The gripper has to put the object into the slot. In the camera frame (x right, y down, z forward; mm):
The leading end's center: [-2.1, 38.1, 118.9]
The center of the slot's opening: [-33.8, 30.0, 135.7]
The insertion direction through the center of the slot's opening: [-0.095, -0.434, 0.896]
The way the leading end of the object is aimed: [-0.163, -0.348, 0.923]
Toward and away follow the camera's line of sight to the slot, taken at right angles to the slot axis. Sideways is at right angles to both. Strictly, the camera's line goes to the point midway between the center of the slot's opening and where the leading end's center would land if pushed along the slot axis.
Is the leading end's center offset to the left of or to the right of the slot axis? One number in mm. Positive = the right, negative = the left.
30
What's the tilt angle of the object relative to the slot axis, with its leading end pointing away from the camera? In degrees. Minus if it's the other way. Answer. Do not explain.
5.5
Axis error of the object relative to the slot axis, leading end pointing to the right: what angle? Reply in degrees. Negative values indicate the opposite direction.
-3.4
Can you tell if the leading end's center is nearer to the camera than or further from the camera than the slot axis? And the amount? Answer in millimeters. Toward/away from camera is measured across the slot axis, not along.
nearer, 3 mm
